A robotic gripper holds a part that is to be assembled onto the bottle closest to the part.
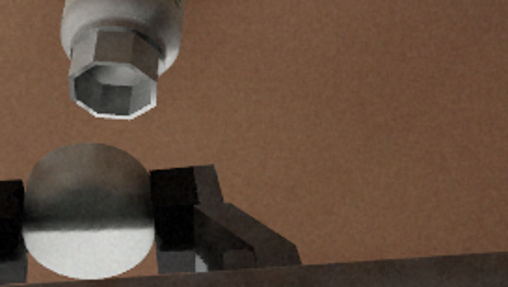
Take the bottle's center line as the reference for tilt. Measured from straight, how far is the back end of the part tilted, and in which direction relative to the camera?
16°, toward the camera
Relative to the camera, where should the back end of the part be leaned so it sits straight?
Away from the camera
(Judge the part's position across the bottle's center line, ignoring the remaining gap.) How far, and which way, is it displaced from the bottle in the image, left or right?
2.0 mm left
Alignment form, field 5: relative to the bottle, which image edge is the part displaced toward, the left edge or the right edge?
Left edge
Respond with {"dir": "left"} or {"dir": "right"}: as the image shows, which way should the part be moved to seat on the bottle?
{"dir": "right"}
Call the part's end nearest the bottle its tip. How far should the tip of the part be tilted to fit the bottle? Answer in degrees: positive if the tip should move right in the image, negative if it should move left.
+5°
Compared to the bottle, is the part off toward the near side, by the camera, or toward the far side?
Toward the near side, 2.8 mm.
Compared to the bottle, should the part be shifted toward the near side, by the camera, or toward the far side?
Toward the far side, 2.8 mm.
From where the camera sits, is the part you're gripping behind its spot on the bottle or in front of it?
In front
